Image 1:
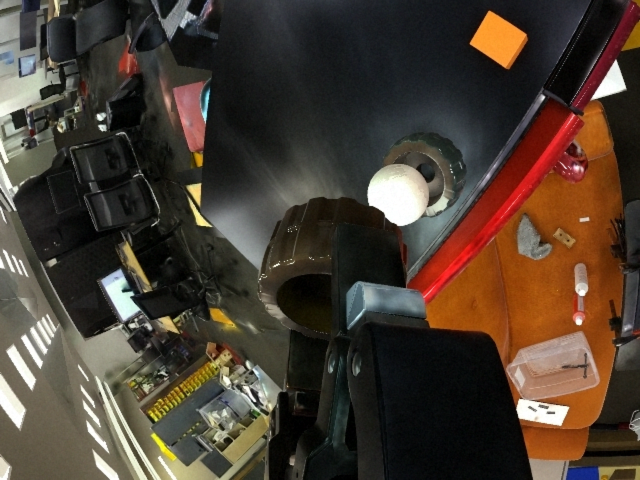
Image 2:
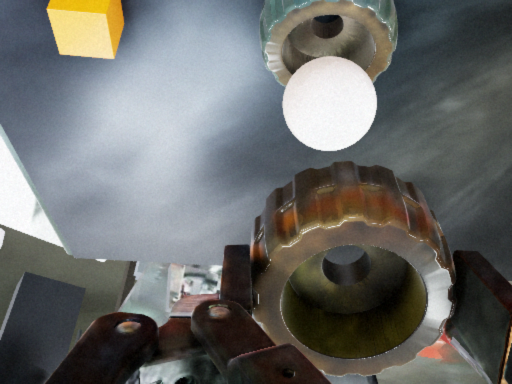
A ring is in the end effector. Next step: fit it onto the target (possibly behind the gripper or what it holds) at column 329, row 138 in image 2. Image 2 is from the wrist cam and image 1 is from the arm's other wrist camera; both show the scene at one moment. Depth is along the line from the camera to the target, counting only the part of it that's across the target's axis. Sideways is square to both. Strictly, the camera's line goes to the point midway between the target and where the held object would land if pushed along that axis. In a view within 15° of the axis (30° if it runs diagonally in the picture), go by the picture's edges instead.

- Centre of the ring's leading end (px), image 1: [338, 250]
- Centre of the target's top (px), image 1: [385, 205]
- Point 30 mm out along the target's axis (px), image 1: [359, 227]
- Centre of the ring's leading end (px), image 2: [342, 244]
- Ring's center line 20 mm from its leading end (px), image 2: [349, 280]
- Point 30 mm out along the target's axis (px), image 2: [328, 203]
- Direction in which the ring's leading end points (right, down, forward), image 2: [0.05, -0.46, 0.89]
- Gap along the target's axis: 47 mm
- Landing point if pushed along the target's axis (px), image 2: [342, 138]
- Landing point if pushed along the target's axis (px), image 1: [383, 212]

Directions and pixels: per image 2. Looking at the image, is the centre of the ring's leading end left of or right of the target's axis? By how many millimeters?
5 mm right

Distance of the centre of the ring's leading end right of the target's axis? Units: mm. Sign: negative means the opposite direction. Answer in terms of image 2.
+5

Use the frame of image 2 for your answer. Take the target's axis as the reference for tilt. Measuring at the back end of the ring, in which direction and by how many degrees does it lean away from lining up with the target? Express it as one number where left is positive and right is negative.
-5°

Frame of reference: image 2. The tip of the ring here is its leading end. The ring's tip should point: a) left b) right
b

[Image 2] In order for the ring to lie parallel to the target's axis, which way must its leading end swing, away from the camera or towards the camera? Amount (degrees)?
27° towards

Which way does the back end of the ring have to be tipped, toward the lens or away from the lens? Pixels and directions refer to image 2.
Away from the lens

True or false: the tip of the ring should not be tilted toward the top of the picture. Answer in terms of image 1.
True

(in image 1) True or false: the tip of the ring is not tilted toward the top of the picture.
False
